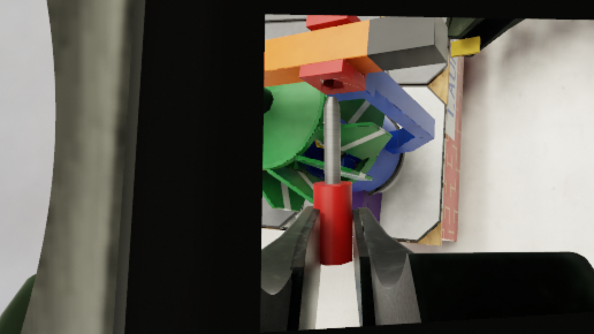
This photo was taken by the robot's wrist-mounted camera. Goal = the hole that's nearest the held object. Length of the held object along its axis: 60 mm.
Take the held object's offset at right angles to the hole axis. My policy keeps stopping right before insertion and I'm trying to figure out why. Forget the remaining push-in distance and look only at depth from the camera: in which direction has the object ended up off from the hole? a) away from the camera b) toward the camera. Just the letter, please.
a
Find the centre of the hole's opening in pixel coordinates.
(332, 84)
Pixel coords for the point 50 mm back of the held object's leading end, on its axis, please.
(333, 232)
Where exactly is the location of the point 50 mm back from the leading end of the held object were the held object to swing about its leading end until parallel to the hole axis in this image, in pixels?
(317, 236)
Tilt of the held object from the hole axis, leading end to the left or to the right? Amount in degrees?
Left, 6.6 deg
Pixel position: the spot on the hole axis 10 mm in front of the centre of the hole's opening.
(329, 109)
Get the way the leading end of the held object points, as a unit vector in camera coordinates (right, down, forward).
[-0.01, -1.00, 0.03]
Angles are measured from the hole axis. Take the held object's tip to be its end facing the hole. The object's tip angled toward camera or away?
toward
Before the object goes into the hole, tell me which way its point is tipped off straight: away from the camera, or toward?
Toward
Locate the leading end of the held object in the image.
(331, 96)
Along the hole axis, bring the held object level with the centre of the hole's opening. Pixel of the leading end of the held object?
(332, 86)
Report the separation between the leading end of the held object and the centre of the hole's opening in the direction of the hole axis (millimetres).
3.9 mm
